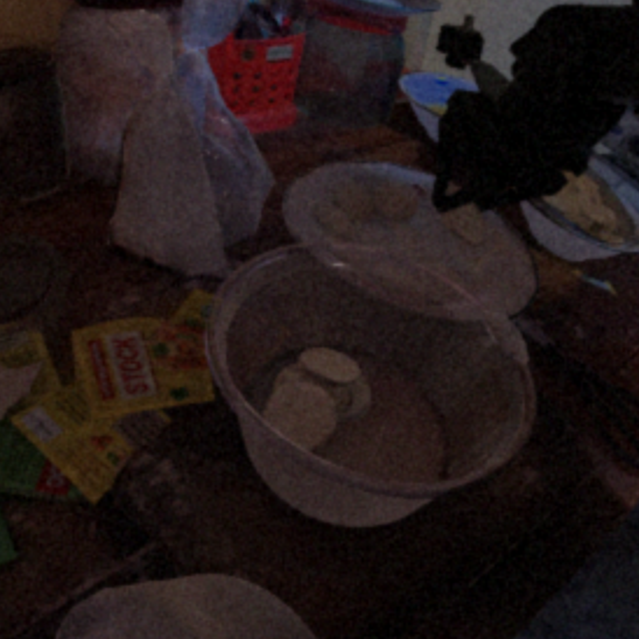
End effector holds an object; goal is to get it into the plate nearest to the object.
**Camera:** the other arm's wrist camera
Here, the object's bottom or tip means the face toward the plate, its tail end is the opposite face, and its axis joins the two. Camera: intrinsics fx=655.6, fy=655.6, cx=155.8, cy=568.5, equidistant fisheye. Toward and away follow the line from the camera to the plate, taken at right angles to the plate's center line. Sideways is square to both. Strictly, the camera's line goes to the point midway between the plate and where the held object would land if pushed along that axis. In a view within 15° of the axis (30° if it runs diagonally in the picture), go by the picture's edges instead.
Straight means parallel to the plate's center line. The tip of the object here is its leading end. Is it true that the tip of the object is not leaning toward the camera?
Yes
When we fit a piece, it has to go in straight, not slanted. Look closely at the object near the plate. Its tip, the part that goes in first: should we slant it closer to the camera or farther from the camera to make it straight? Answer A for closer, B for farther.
A
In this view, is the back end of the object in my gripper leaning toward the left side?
No
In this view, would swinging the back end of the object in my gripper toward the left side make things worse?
No
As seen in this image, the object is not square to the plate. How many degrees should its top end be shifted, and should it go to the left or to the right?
13 degrees, to the left
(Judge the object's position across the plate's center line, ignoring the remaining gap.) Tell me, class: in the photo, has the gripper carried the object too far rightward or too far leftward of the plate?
It has carried it too far rightward.
